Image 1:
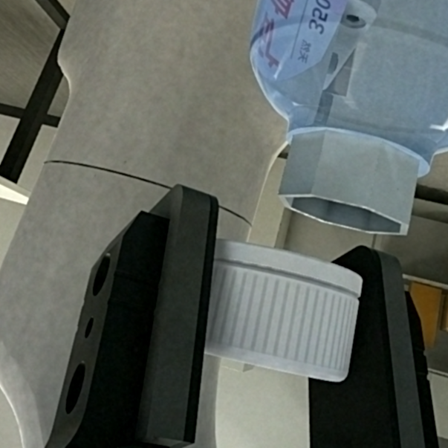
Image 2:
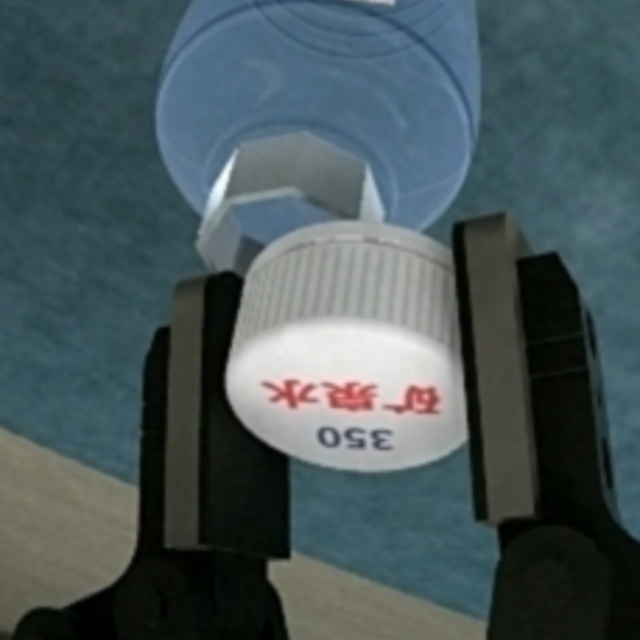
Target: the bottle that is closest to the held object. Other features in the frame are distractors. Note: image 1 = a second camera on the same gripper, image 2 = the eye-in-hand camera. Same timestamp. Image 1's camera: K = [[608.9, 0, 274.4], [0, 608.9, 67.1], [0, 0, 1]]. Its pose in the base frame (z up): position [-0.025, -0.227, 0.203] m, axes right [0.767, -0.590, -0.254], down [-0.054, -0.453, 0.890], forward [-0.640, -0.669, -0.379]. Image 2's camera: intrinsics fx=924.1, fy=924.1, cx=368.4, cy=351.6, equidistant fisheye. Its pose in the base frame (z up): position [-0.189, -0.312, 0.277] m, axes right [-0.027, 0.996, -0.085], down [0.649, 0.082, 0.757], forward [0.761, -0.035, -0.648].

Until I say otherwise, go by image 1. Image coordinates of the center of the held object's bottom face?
(272, 260)
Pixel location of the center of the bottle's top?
(343, 215)
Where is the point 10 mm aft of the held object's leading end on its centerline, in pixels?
(260, 318)
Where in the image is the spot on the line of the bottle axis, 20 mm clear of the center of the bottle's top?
(320, 320)
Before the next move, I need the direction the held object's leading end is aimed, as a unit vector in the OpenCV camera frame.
[0.20, -0.89, 0.41]
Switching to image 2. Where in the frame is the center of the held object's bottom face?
(365, 306)
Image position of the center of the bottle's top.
(285, 257)
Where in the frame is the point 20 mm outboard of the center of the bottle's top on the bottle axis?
(264, 360)
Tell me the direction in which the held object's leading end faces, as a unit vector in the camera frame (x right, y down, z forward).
[0.10, -0.79, 0.60]
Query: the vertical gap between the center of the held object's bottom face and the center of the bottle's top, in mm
13
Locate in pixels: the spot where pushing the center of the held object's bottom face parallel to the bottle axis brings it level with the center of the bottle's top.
(372, 242)
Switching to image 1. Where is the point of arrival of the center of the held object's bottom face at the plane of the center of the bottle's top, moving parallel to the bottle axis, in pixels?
(289, 193)
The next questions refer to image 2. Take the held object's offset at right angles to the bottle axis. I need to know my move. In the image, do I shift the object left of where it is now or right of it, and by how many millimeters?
Left of it, 12 mm
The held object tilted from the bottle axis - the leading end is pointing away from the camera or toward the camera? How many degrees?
3 degrees toward
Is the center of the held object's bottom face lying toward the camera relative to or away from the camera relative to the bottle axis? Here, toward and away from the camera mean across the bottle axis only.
Toward
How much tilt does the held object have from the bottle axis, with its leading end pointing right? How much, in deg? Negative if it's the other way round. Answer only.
0
